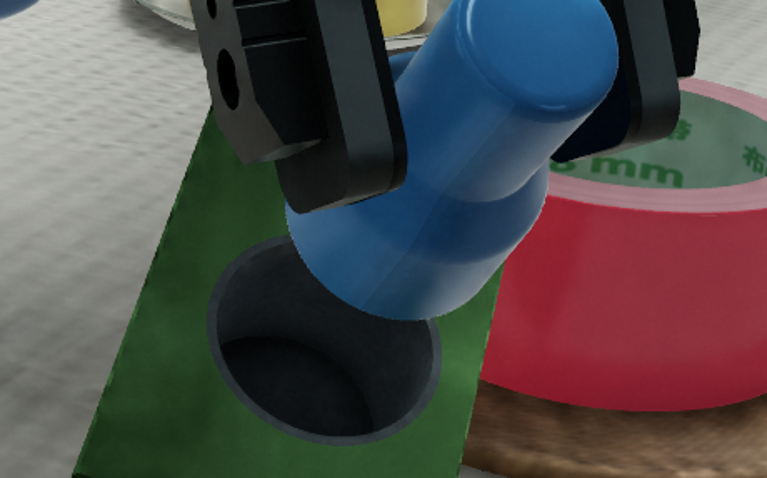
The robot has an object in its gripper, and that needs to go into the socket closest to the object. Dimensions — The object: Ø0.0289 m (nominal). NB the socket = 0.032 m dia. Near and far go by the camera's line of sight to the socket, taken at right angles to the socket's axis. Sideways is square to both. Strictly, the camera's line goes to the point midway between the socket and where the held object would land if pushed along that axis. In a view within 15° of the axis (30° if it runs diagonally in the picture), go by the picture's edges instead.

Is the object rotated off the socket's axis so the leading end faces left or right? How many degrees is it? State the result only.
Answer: 5° left
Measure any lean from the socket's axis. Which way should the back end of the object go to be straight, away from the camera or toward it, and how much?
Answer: Away from the camera, 9 degrees.
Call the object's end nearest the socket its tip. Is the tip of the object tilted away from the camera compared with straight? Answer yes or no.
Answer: yes
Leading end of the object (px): (394, 214)
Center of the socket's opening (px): (326, 336)
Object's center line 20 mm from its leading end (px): (449, 146)
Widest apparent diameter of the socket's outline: 225 px
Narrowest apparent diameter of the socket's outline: 185 px
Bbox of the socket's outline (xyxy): [216, 241, 432, 436]
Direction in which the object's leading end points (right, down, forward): [-0.34, 0.33, 0.88]
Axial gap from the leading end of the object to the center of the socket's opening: 0.0317 m
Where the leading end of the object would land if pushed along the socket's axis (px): (326, 336)
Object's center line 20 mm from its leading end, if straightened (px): (447, 120)
